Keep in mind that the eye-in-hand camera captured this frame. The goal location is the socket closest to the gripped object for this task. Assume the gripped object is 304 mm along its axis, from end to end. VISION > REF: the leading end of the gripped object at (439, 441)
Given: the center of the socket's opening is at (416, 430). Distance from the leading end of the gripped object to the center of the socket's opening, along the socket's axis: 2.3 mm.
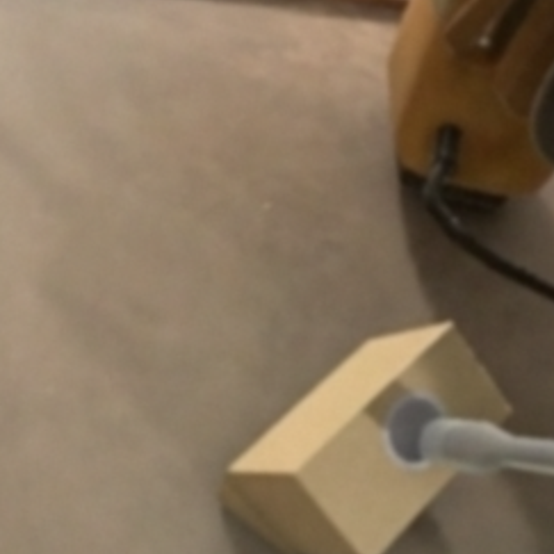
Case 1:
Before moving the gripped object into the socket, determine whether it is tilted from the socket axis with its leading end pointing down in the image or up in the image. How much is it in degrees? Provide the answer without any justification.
Up, 3°

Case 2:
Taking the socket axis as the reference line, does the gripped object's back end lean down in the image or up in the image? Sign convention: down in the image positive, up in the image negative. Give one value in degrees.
3

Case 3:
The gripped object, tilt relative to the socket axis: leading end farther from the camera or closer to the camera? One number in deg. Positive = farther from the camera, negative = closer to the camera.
9

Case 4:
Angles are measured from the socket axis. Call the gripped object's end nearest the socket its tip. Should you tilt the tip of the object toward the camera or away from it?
toward

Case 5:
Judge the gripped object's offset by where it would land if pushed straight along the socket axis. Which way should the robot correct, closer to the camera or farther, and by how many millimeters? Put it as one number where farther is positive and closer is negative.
-6.5 mm

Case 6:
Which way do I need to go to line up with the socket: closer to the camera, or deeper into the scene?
Closer to the camera.

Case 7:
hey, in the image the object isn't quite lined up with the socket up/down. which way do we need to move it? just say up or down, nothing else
up

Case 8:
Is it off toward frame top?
No

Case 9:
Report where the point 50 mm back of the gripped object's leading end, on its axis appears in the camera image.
(515, 448)

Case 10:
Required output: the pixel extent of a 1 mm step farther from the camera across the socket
2.7

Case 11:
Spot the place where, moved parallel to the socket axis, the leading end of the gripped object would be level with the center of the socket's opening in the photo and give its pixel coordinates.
(435, 442)

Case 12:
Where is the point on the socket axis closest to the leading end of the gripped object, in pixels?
(420, 430)

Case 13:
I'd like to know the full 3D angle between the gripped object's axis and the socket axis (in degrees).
9°
